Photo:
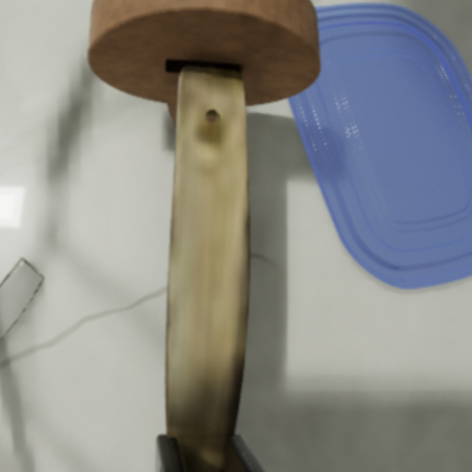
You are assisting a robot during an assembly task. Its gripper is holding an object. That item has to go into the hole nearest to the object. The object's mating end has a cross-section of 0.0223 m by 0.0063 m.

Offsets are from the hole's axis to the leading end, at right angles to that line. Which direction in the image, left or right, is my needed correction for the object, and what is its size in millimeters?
Left, 2.5 mm
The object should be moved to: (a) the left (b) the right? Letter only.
a
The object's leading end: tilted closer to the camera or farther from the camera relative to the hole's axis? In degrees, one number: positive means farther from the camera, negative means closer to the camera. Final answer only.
1
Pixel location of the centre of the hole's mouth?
[204, 67]
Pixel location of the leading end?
[211, 70]
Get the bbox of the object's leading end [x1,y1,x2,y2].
[181, 63, 242, 78]
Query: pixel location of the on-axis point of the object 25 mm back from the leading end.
[209, 134]
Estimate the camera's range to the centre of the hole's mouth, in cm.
18.5 cm
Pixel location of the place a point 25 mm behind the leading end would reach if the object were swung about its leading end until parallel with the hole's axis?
[210, 134]
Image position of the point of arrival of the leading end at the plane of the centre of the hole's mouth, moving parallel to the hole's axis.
[211, 65]
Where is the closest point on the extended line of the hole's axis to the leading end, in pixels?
[204, 73]
